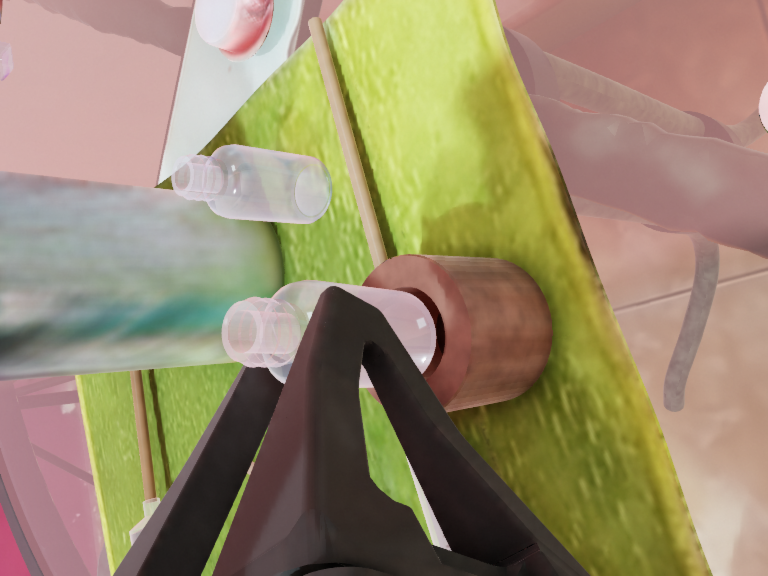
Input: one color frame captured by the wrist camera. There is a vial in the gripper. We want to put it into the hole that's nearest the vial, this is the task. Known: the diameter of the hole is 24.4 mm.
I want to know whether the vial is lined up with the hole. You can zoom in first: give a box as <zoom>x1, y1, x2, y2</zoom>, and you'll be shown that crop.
<zoom>160, 120, 520, 480</zoom>
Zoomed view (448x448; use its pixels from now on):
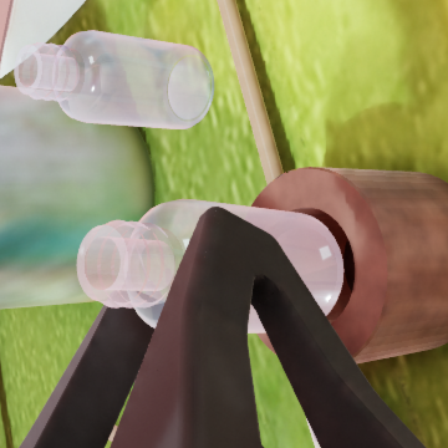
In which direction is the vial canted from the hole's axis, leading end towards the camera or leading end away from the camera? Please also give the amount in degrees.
5° away
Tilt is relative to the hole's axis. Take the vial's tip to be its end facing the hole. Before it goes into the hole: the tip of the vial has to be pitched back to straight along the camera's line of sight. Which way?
Toward the lens
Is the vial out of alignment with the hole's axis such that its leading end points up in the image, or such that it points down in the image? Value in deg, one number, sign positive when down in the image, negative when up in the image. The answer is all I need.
4
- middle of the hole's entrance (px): (306, 268)
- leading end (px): (300, 272)
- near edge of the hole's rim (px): (354, 264)
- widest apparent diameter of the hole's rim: 122 px
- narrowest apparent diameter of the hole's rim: 92 px
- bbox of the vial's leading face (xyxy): [256, 215, 346, 328]
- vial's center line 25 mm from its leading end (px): (216, 268)
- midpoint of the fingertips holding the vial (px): (191, 263)
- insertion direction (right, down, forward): [0.68, 0.00, 0.74]
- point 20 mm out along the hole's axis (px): (235, 273)
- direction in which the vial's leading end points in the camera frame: [0.61, 0.08, 0.79]
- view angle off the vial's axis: 37°
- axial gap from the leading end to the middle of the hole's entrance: 2 mm
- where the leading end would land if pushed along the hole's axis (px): (305, 271)
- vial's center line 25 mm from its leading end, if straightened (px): (208, 279)
